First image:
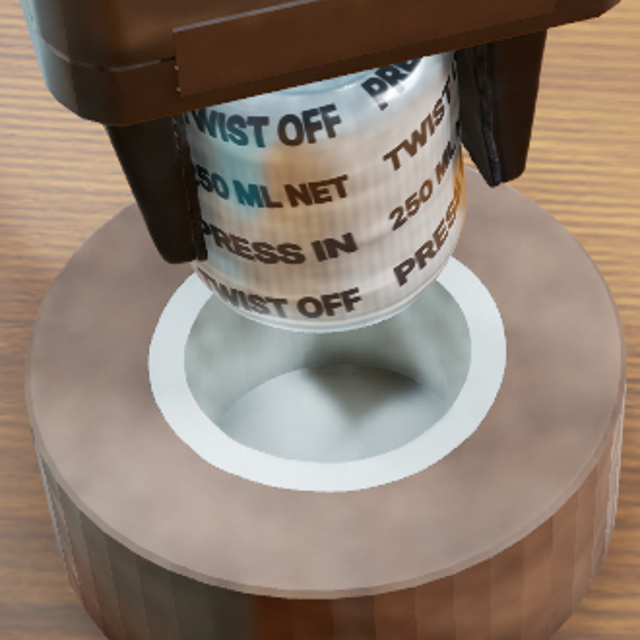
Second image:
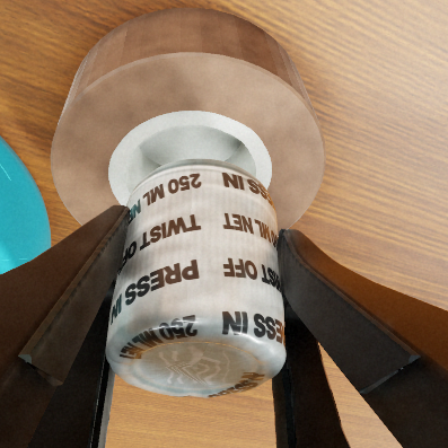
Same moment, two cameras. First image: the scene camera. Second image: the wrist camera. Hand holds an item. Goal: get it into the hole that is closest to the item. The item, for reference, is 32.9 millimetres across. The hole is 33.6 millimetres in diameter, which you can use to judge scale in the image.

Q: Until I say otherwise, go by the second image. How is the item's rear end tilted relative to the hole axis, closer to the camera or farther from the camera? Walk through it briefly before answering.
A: If it were straight, the item would be seen about 45° from end-on
It's seen about 51° from end-on
Its rear end leans 51 - 45 = 6° farther from the camera, so its leading end points closer to the camera
Final answer: Farther

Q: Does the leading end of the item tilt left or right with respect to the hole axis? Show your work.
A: Leading end at (201, 204)
30 mm back along its center line: (197, 332)
If it were straight, that would be at (206, 324)
The difference has a component of 9.6 px left
At about 5.59 px/mm, that's 9.6 / 5.59 = 1.7 mm
Its rear end leans asin(1.7 / 30) = 3° that way, so its leading end points right
Final answer: Right

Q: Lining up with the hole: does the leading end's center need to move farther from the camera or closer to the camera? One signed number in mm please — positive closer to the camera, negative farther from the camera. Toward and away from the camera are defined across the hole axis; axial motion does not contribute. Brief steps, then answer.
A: The second image: leading end at (201, 204), hole at (190, 177)
The first image: leading end at (324, 228), hole at (328, 350)
Let g be the gap along the axis, d the offset away from the second image's camera, and s the offset to the right in the second image
s ≈ 2.2 mm
In the second image it looks 6.0 mm out along the axis: 0.66 g + 0.75 d - 0.01 s = 6.0
In the first image it looks 14.0 mm out along the axis: 0.66 g - 0.72 d + 0.24 s = 14.0
Solving: g = 14.9 mm, d = -5.1 mm
Final answer: -5.1
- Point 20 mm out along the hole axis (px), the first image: (320, 233)
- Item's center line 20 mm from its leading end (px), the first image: (312, 115)
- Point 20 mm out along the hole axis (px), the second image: (192, 236)
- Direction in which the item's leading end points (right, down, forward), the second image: [0.00, -0.70, 0.72]
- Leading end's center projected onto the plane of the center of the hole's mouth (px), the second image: (199, 162)
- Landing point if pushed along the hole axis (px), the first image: (330, 314)
